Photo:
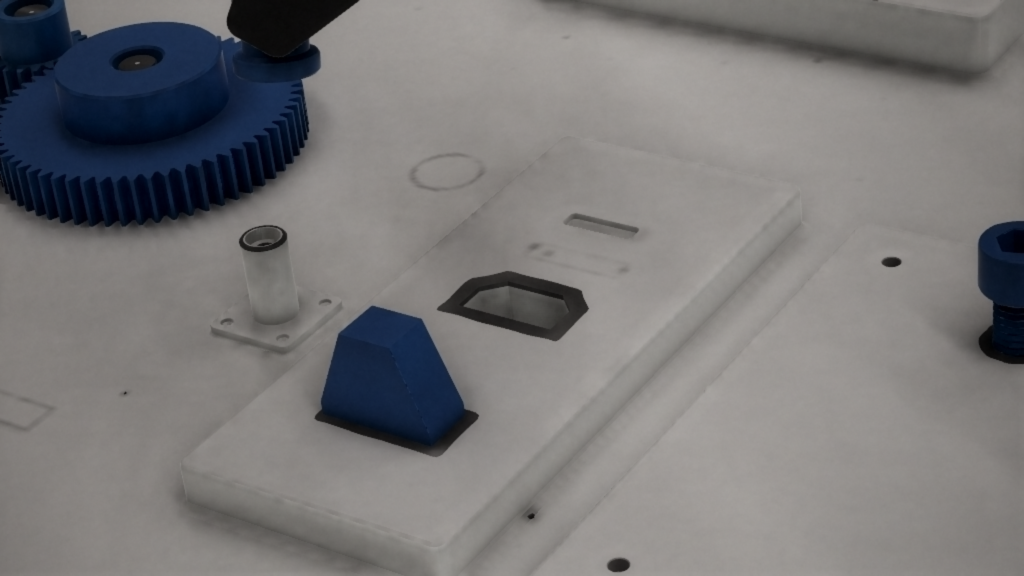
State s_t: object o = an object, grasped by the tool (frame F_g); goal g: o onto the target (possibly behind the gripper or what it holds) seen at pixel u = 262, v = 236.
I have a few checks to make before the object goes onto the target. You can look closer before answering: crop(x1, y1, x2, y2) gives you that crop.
crop(160, 0, 440, 280)
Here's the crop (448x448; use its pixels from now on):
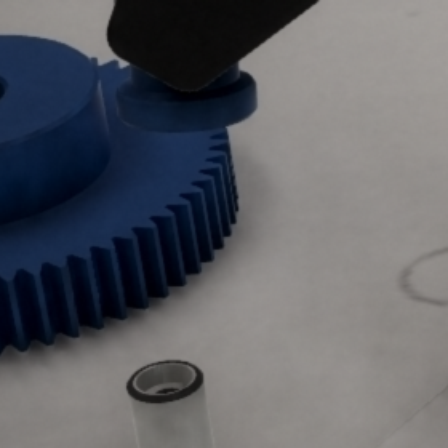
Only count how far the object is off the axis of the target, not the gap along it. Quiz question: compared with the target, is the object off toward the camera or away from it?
Away from it
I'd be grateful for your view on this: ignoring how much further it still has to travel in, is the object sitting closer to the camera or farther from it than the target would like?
farther
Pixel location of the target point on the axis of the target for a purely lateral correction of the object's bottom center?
(120, 137)
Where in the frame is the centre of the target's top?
(164, 378)
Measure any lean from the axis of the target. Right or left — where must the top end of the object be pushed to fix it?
It must be pushed to the left.
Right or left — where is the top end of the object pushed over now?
It is pushed over to the right.
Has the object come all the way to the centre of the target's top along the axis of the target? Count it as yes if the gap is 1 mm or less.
No
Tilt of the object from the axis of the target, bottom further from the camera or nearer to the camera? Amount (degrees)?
Nearer, 9.9°
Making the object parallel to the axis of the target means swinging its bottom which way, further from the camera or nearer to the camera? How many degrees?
Further, 9.9°
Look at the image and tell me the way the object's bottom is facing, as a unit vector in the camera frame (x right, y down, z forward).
[0.03, 0.93, 0.36]
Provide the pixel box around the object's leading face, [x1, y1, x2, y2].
[118, 95, 257, 134]
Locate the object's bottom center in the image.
(188, 114)
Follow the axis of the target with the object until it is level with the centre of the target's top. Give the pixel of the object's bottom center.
(228, 354)
